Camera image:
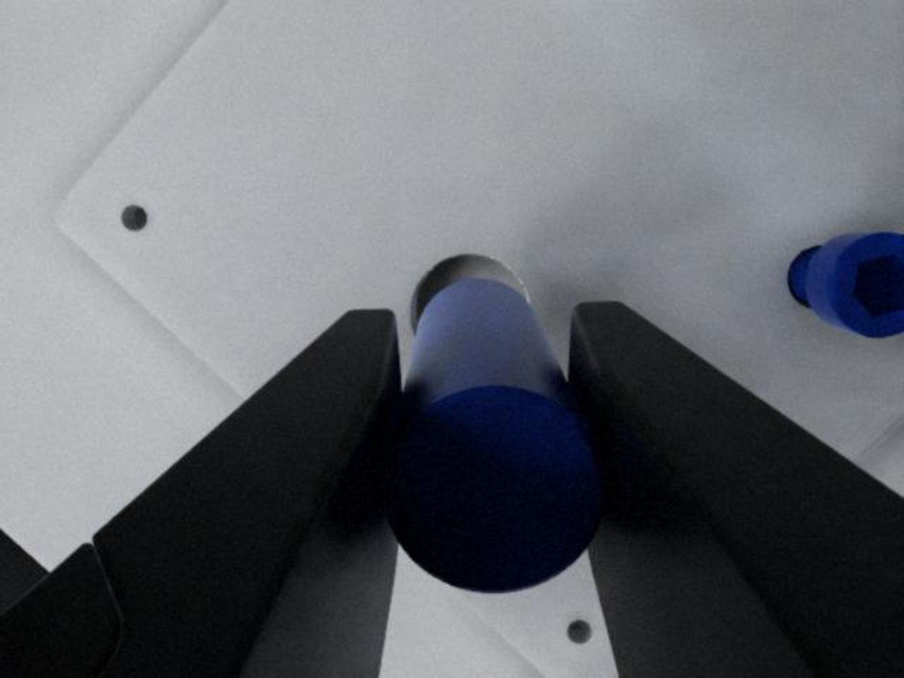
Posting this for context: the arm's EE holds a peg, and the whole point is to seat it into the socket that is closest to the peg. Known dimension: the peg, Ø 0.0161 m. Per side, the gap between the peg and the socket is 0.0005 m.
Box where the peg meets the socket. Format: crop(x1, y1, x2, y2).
crop(270, 180, 680, 590)
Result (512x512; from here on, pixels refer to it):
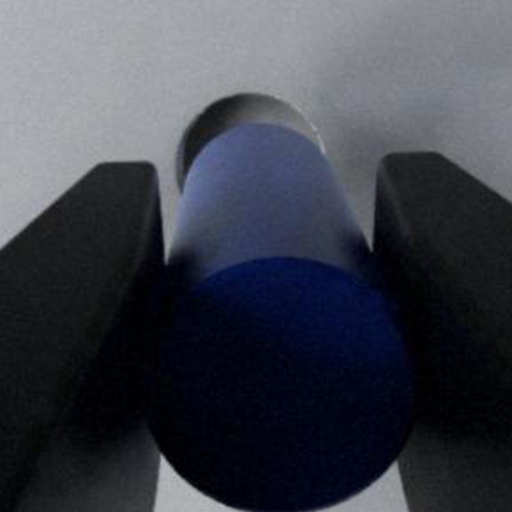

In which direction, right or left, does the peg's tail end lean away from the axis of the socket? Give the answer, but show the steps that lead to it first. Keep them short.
Leading end at [260, 198]
30 mm back along its center line: [270, 289]
If it were straight, that would be at [251, 251]
The difference has a component of 19.1 px right
At about 13.31 px/mm, that's 19.1 / 13.31 = 1.4 mm
Its tail end leans asin(1.4 / 30) = 3° that way, so its leading end points left
=> right

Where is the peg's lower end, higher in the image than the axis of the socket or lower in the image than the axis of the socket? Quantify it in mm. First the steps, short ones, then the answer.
Leading end at [260, 198], socket at [250, 167]
Gap along the axis ≈ 12.3 mm
Pushed straight in, it lands at [263, 184]
Its miss has a component of 16.8 px down in the image
Scale that way ≈ 8.54 px/mm
Offset = 16.8 / 8.54 = 2.0 mm
=> lower, 2.0 mm

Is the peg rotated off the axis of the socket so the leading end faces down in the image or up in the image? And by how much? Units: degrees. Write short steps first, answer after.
Leading end at [260, 198]
30 mm back along its center line: [270, 289]
If it were straight, that would be at [251, 251]
The difference has a component of 37.7 px down in the image
At about 13.02 px/mm, that's 37.7 / 13.02 = 2.9 mm
Its tail end leans asin(2.9 / 30) = 6° that way, so its leading end points up in the image
=> up, 6 degrees
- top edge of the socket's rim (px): [250, 92]
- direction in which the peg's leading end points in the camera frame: [0.01, -0.23, 0.97]
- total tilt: 6 degrees
